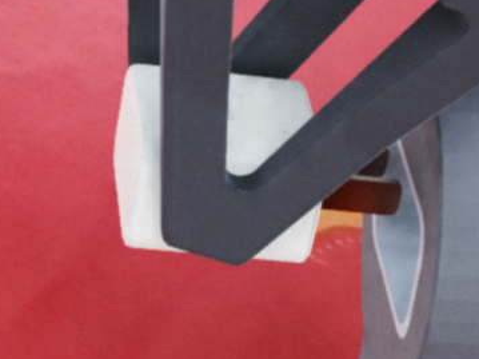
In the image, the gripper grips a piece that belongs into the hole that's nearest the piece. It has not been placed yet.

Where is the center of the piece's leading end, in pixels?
(392,179)
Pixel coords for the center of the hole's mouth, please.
(396,228)
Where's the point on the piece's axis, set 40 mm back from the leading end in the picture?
(162,156)
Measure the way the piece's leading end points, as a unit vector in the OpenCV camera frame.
[0.98, 0.10, 0.17]
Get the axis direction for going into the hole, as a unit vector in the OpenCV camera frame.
[0.99, 0.06, 0.13]
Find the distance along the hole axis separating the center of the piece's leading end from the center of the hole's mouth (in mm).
3.3 mm
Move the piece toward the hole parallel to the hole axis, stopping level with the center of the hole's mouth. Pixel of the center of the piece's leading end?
(411,180)
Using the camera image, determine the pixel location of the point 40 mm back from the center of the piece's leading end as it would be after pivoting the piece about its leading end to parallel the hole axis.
(160,165)
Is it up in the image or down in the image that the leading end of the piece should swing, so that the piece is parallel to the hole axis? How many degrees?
Up, 2 degrees
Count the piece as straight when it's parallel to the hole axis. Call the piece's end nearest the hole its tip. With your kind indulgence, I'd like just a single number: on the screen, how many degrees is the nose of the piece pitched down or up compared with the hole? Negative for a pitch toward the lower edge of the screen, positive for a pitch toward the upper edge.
-2°
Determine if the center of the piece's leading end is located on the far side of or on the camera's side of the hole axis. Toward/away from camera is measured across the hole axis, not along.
Camera's side
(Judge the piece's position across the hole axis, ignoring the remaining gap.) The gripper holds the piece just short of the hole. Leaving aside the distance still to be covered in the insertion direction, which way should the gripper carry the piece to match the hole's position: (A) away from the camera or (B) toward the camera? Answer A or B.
A
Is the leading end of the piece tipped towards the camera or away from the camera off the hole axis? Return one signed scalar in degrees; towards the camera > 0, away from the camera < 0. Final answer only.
-2
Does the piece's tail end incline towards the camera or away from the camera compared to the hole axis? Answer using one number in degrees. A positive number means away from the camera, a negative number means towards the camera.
-2
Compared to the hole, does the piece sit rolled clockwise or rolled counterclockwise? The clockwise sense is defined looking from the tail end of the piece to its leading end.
Counterclockwise
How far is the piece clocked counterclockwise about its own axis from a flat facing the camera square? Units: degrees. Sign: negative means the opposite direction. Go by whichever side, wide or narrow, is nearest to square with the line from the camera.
-29
